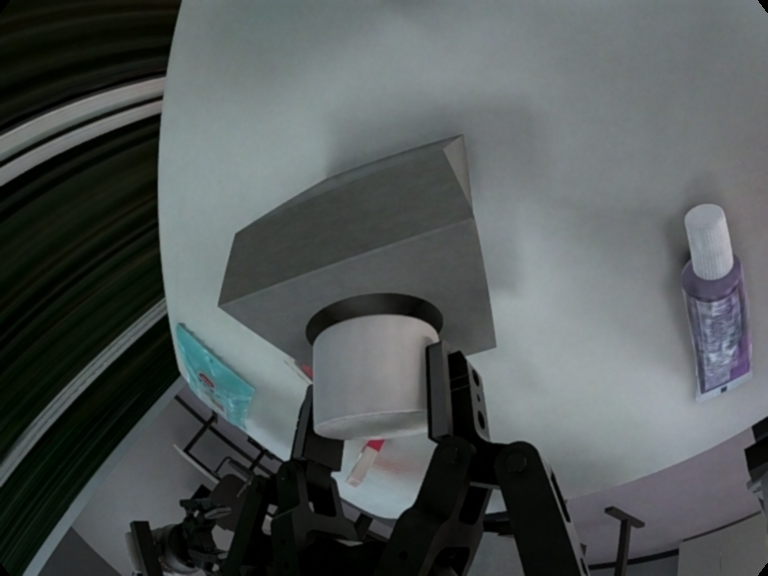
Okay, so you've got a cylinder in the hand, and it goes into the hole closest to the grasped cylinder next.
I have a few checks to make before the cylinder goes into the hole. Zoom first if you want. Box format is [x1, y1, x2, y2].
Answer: [240, 170, 530, 460]
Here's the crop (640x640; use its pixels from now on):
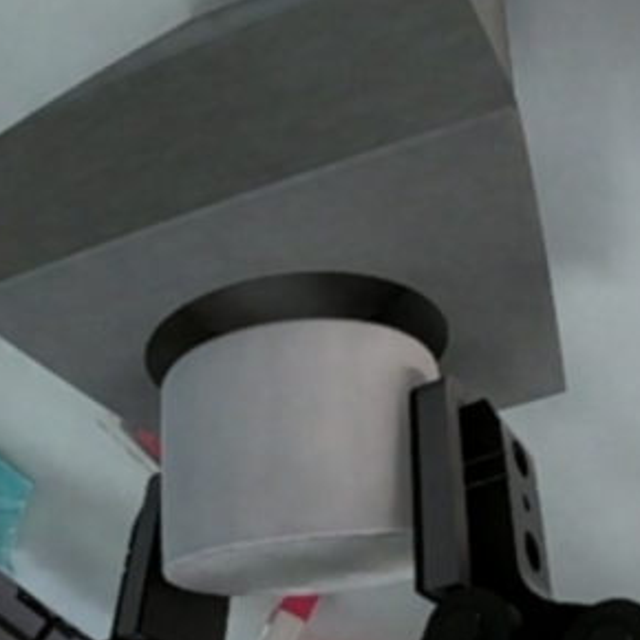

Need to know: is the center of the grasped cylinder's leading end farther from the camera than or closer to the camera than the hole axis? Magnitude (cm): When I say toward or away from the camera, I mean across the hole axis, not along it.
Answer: farther, 0.5 cm

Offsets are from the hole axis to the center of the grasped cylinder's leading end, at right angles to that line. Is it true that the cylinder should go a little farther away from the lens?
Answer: No
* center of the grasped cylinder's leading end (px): (299, 386)
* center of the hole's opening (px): (298, 360)
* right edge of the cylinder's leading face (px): (435, 372)
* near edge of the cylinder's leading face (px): (292, 316)
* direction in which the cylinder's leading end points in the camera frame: [-0.09, -0.81, 0.58]
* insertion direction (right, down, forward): [-0.11, -0.80, 0.59]
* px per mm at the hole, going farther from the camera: 2.4
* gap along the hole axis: 0.3 cm
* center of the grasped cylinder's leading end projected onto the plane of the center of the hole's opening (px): (298, 371)
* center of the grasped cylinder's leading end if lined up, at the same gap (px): (299, 375)
